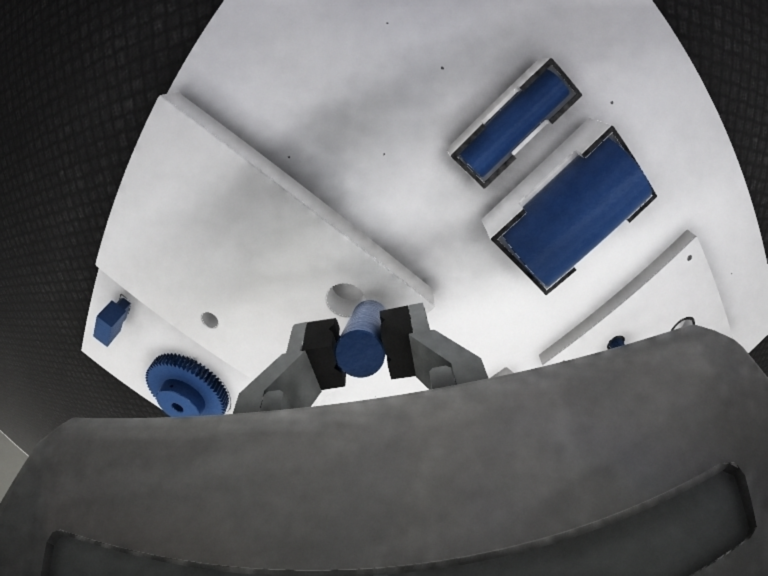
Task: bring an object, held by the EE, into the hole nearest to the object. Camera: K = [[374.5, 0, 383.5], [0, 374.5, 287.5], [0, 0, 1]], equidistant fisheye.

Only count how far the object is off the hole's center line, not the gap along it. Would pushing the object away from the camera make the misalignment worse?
Yes

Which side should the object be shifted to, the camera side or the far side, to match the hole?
The camera side, 1.1 mm.

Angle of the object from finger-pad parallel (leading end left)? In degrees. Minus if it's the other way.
0

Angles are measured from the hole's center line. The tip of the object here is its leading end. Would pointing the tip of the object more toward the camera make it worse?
No

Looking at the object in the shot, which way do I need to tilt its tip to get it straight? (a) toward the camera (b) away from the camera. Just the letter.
a

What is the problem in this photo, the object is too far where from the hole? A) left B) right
B

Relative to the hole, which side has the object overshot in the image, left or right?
Right

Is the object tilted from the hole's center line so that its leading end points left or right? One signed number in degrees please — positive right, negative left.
+3

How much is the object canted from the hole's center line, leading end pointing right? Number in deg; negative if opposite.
+3

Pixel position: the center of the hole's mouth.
[345, 301]

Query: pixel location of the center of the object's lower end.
[370, 317]

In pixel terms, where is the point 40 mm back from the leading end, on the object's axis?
[362, 345]

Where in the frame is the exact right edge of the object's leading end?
[387, 320]

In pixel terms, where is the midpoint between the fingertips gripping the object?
[362, 327]

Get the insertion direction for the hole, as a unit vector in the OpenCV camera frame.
[0.05, -0.53, 0.85]

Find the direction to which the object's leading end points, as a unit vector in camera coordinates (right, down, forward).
[0.03, -0.15, 0.99]

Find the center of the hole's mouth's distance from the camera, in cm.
16.5 cm

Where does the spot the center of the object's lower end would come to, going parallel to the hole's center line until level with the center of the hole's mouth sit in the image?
[371, 308]
